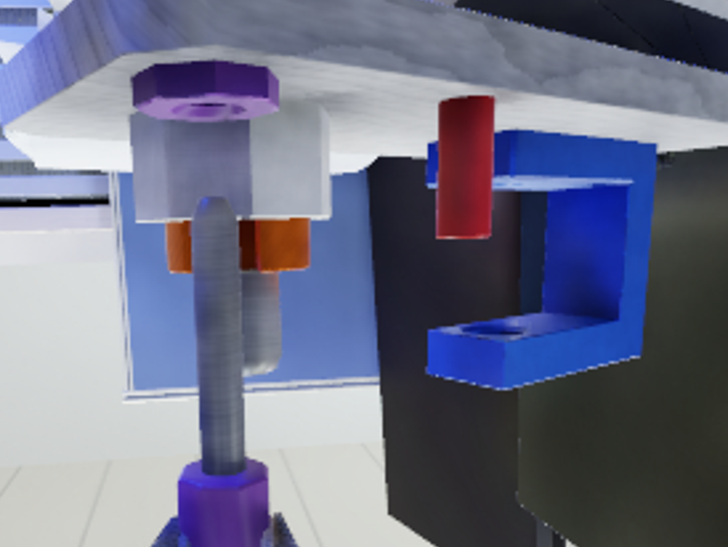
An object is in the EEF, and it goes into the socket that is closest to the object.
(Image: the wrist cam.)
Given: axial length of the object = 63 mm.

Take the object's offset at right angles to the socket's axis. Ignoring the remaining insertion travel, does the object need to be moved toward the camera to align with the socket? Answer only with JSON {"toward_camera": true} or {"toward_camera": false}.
{"toward_camera": true}
